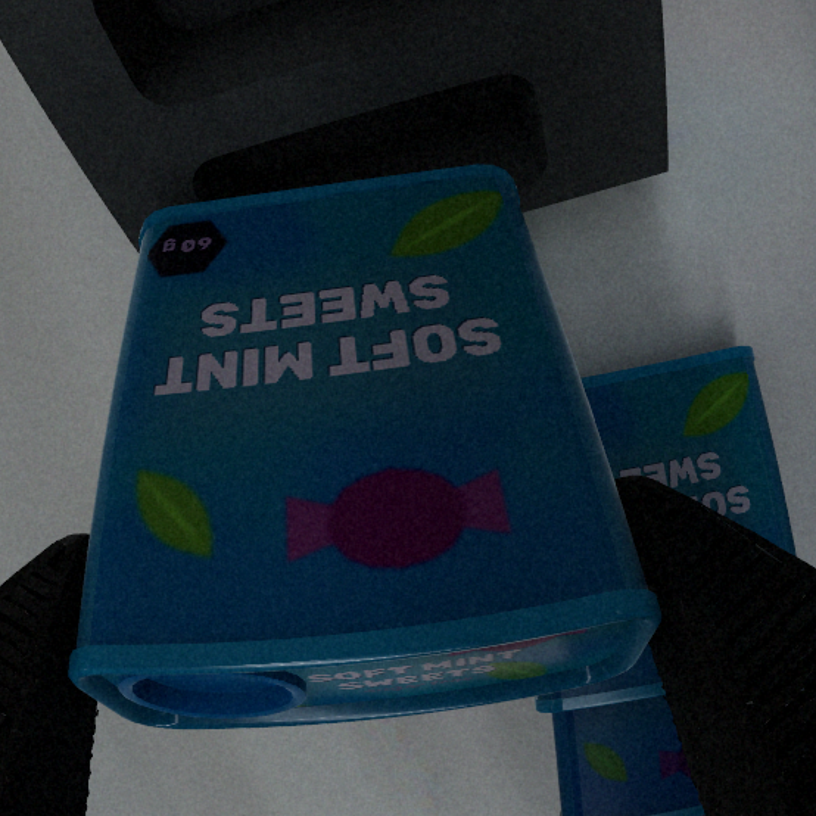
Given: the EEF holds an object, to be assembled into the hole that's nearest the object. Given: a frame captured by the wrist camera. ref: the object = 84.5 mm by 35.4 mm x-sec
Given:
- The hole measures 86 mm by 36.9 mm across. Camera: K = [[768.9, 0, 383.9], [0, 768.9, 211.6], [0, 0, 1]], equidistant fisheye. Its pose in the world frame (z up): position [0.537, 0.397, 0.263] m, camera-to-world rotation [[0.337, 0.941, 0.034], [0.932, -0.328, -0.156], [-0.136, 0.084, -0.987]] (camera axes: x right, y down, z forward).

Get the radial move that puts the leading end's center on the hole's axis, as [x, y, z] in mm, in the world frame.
[0.7, 11.9, -0.6]

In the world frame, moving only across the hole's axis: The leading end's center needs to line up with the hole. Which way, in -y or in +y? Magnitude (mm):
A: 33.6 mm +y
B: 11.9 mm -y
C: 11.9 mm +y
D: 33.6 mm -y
C

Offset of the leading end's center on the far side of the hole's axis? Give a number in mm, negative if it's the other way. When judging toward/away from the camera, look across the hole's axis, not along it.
+2.5

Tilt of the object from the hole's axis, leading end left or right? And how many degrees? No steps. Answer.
right, 1°

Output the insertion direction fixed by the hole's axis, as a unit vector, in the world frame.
[-0.64, 0.00, -0.77]

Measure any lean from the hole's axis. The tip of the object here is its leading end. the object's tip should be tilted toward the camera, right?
yes

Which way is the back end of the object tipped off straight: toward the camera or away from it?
The back end is tipped toward the camera.

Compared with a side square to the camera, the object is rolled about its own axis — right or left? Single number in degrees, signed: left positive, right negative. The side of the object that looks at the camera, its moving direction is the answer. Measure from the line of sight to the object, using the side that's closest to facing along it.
+5

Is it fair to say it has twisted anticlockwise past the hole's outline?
No
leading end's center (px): (332, 247)
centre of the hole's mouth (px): (373, 174)
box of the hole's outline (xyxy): [180, 65, 551, 267]
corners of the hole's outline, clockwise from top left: (180, 168), (532, 65), (551, 181), (238, 267)
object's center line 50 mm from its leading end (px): (345, 429)
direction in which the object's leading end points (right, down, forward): [-0.10, -0.63, 0.77]
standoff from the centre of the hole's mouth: 20.7 mm
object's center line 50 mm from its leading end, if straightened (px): (350, 437)
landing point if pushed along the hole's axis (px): (326, 187)
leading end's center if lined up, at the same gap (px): (382, 232)
